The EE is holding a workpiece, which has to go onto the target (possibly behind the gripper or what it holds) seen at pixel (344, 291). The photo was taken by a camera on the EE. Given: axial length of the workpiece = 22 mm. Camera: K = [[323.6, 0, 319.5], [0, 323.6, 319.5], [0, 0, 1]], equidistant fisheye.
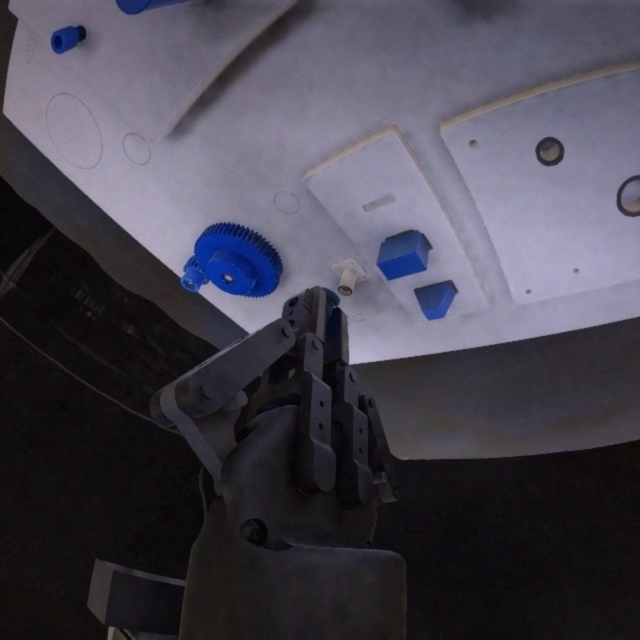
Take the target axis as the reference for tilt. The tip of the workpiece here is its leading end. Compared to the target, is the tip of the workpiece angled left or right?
Right.

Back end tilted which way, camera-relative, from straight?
Away from the camera.

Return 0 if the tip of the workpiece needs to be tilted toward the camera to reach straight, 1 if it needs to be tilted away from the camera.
1

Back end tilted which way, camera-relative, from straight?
Away from the camera.

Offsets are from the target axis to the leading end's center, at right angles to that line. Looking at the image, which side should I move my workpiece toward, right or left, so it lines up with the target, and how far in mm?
Right, 7.6 mm
